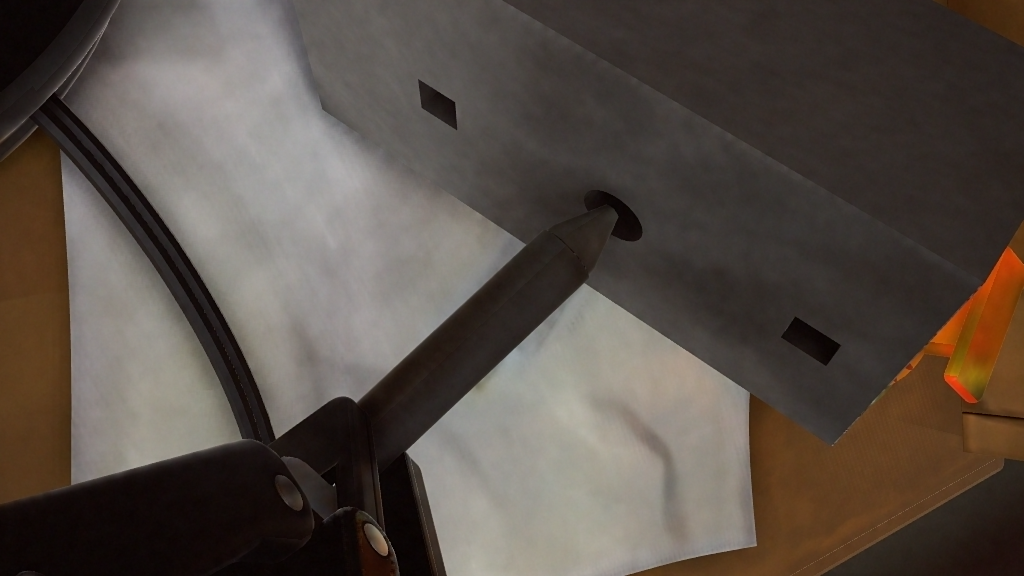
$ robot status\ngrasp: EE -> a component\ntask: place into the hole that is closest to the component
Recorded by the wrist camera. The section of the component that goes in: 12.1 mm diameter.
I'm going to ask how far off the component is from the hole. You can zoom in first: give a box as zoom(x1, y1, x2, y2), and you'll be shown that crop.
zoom(440, 160, 720, 440)
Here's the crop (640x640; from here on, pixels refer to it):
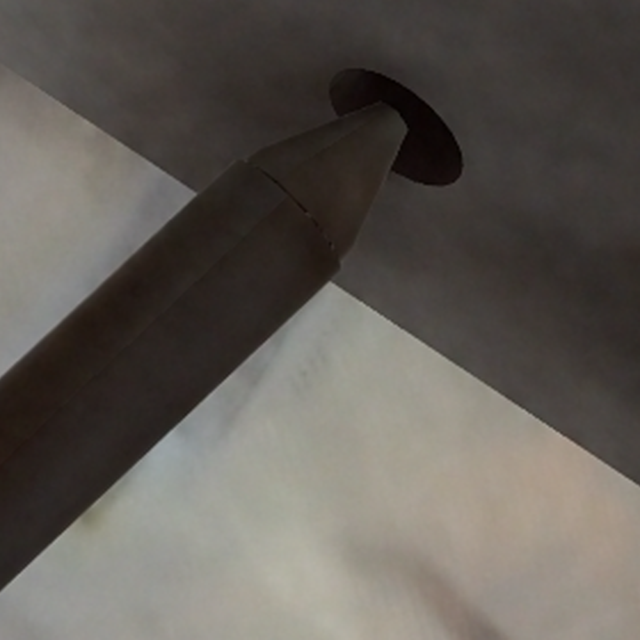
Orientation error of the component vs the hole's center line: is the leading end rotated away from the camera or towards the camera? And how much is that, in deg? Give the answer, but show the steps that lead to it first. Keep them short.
If it were straight, the component would be seen about 62° from end-on
It's seen about 75° from end-on
Its tail end leans 75 - 62 = 13° away from the camera, so its leading end points towards the camera
So: towards, 13 deg
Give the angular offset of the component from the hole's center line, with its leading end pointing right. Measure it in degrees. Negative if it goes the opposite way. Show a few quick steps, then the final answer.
Leading end at (398, 112)
30 mm back along its center line: (124, 367)
If it were straight, that would be at (171, 384)
The difference has a component of 47.7 px left
At about 13.07 px/mm, that's 47.7 / 13.07 = 3.6 mm
Its tail end leans asin(3.6 / 30) = 7° that way, so its leading end points right
So: 7
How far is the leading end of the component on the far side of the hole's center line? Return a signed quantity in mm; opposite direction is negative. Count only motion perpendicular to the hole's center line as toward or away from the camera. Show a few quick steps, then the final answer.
Leading end at (398, 112), hole at (395, 128)
Gap along the axis ≈ 1.5 mm
Pushed straight in, it lands at (408, 99)
Its miss has a component of 30.8 px towards the camera
Scale that way ≈ 5.89 px/mm
Offset = 30.8 / 5.89 = 5.2 mm
So: -5.2
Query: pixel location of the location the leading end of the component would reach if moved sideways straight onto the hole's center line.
(384, 140)
